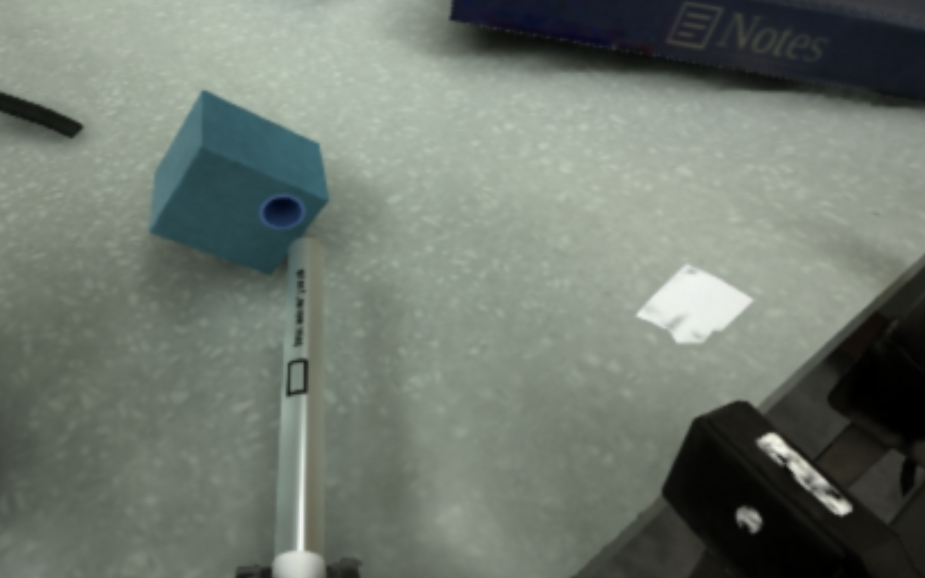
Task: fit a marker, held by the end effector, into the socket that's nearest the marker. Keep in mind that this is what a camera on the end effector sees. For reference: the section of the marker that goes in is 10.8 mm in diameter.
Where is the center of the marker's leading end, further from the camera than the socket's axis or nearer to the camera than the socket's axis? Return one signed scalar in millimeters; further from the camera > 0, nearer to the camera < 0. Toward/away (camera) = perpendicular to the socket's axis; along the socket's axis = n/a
-2.1
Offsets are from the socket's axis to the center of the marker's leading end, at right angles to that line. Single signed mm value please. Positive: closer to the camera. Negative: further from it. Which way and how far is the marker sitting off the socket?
2.1
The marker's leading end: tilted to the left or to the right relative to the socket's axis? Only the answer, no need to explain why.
right
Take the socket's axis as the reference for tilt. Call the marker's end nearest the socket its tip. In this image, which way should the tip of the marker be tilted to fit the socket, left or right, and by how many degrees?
Left, 6 degrees
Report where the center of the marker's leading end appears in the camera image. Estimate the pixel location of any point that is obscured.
x=306, y=248
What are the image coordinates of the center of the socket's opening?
x=282, y=212
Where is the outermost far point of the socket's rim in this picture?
x=284, y=226
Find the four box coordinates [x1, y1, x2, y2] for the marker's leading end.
[288, 235, 323, 260]
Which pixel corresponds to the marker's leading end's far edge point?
x=307, y=260
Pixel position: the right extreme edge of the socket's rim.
x=301, y=210
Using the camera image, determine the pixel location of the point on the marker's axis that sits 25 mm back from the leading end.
x=305, y=307
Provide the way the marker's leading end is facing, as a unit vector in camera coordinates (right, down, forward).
[-0.03, -0.70, 0.71]
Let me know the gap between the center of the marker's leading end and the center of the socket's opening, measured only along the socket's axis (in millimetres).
20.6
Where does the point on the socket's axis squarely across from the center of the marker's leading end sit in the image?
x=286, y=255
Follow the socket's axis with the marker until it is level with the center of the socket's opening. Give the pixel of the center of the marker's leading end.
x=300, y=205
